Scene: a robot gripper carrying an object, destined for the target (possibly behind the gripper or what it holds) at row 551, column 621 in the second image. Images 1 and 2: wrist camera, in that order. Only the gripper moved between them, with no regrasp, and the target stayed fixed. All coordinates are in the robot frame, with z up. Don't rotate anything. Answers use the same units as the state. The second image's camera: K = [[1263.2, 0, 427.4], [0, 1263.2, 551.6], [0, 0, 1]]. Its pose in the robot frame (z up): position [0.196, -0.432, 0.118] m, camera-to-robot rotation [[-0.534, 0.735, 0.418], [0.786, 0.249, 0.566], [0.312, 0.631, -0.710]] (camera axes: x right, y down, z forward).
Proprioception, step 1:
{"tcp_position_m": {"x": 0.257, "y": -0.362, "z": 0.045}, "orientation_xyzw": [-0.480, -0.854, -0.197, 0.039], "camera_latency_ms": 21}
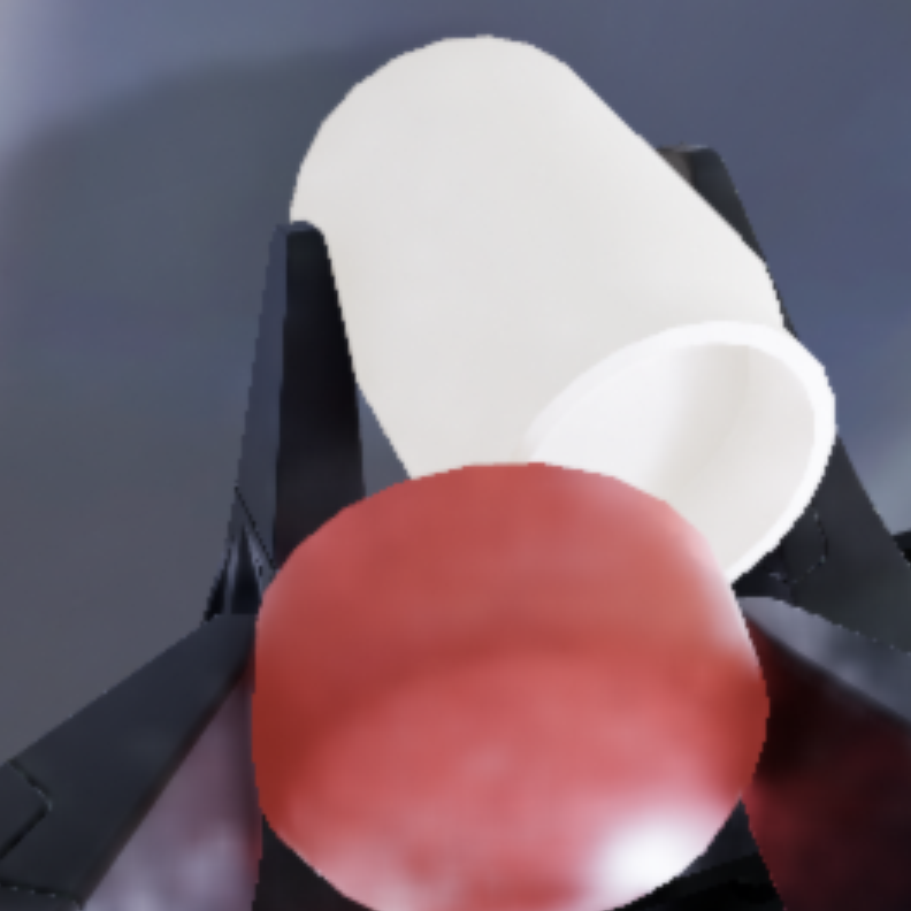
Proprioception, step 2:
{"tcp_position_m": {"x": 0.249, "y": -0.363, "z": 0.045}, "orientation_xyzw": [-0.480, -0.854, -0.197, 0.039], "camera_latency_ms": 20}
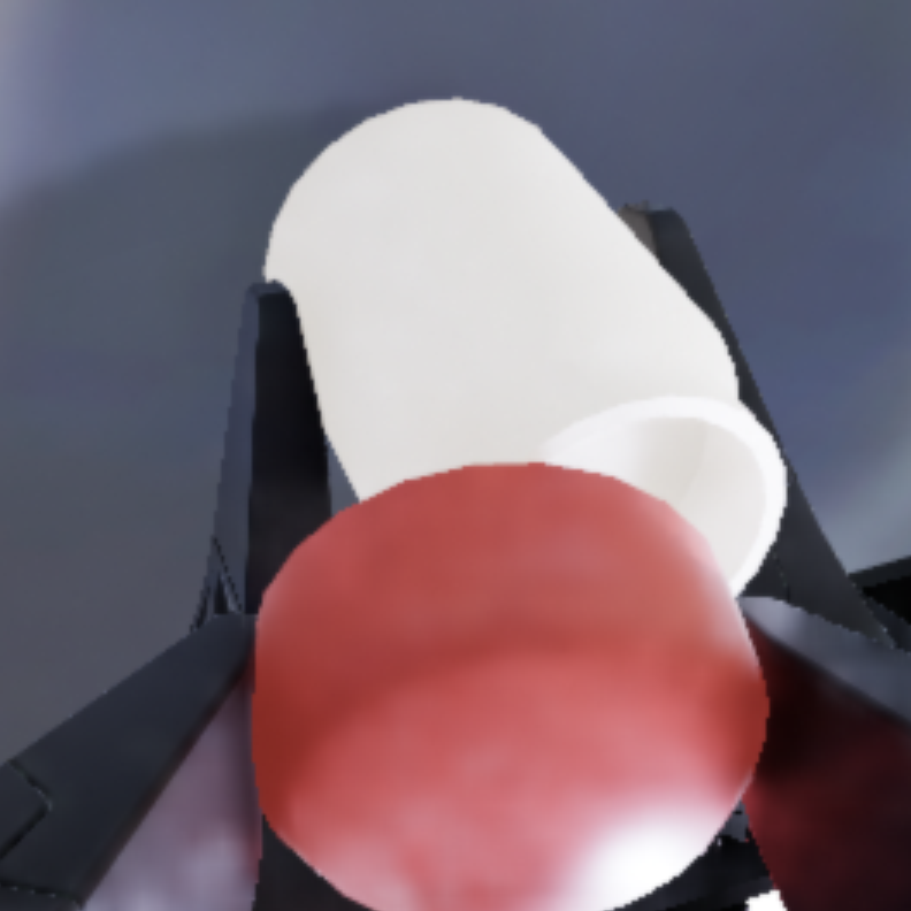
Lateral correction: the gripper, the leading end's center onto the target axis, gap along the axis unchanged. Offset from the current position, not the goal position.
{"x": -0.010, "y": 0.012, "z": 0.000}
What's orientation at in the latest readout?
[-0.480, -0.854, -0.197, 0.039]
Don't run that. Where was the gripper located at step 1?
{"x": 0.257, "y": -0.362, "z": 0.045}
